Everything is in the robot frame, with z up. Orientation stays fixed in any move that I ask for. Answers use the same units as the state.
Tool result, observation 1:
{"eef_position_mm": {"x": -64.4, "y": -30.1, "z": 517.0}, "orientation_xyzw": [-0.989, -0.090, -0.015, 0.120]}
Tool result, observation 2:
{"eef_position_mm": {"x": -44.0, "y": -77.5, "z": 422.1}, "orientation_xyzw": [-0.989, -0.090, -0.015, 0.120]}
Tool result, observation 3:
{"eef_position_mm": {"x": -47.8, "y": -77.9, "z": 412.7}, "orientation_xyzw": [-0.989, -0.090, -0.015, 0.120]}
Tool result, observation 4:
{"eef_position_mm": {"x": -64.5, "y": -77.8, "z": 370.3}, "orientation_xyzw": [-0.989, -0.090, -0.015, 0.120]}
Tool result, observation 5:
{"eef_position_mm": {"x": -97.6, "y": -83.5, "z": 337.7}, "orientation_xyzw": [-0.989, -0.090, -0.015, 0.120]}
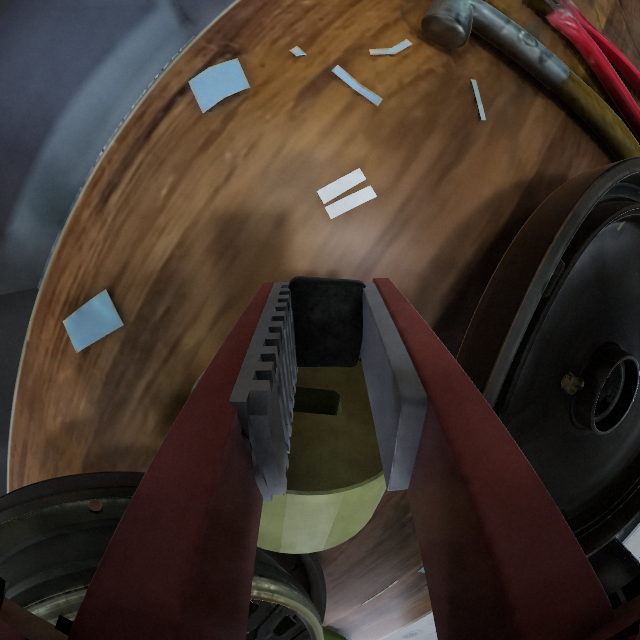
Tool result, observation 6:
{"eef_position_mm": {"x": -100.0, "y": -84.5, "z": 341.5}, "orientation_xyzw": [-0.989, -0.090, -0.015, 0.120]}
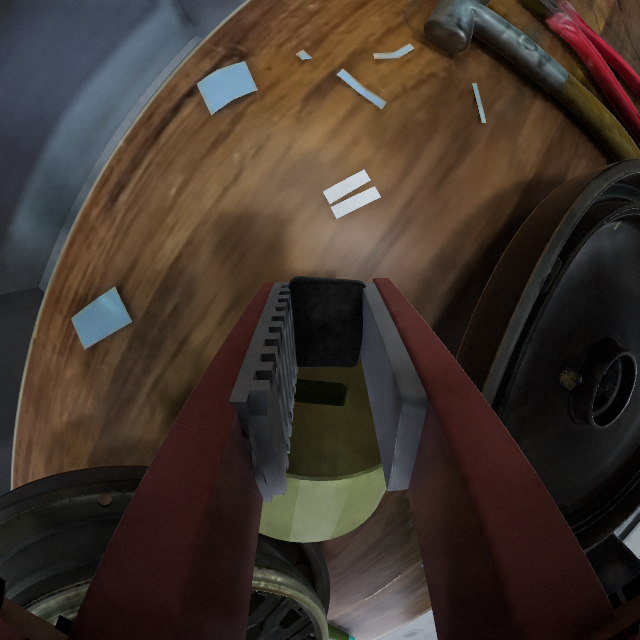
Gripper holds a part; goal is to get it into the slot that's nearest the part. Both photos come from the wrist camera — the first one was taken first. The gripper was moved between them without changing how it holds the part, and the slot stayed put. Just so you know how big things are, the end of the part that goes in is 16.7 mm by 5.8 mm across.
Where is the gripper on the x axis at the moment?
-100.0
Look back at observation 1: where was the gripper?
{"x": -64.4, "y": -30.1, "z": 517.0}
